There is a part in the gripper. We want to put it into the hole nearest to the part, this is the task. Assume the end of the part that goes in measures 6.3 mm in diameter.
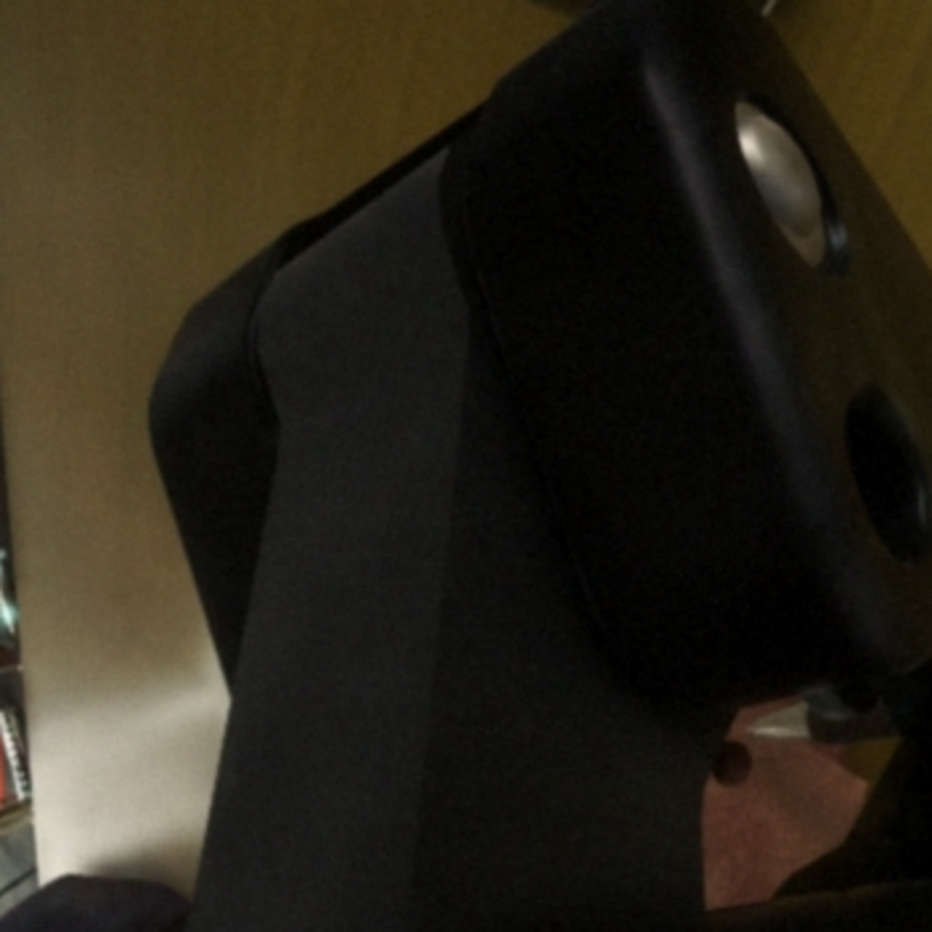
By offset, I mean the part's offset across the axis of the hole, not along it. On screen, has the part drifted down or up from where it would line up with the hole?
Up

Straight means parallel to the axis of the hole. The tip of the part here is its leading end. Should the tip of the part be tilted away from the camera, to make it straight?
Yes

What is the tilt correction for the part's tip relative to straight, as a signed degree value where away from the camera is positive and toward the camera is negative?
+18°
